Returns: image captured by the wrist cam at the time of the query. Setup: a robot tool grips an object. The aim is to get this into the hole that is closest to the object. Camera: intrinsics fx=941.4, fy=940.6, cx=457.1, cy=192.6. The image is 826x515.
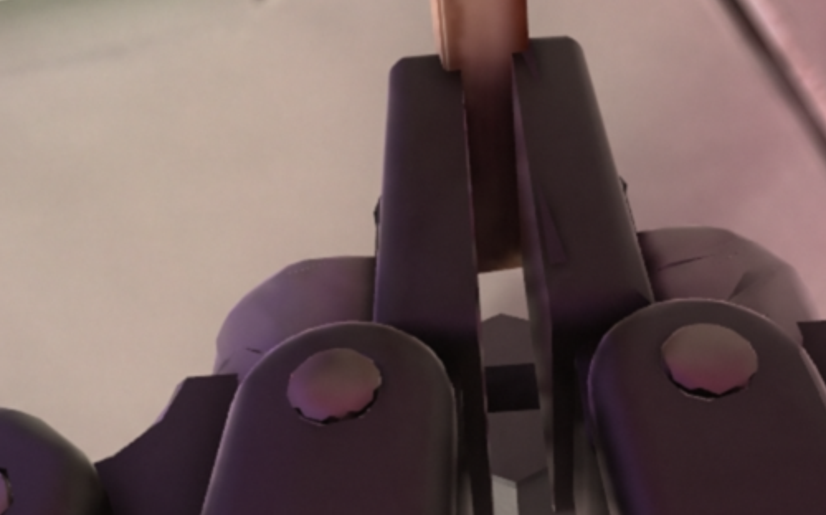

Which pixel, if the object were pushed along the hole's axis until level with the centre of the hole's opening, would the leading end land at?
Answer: [508, 420]

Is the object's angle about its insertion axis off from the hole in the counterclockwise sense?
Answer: Yes.

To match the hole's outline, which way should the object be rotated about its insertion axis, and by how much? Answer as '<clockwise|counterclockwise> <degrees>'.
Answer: clockwise 7.3

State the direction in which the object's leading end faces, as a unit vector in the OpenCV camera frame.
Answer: [0.08, 0.88, 0.47]

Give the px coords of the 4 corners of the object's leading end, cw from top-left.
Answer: [453, 239], [525, 229], [541, 267], [463, 278]

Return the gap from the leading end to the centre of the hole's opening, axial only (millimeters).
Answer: 22

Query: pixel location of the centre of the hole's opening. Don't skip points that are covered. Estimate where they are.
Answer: [507, 387]

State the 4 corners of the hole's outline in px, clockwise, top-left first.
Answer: [470, 367], [540, 362], [547, 408], [472, 414]

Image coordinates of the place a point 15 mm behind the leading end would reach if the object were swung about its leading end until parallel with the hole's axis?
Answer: [485, 118]

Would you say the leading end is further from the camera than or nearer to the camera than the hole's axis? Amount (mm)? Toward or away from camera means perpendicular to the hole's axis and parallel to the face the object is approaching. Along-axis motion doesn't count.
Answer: 6 mm nearer

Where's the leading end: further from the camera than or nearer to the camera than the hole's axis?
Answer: Nearer

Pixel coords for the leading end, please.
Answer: [496, 253]
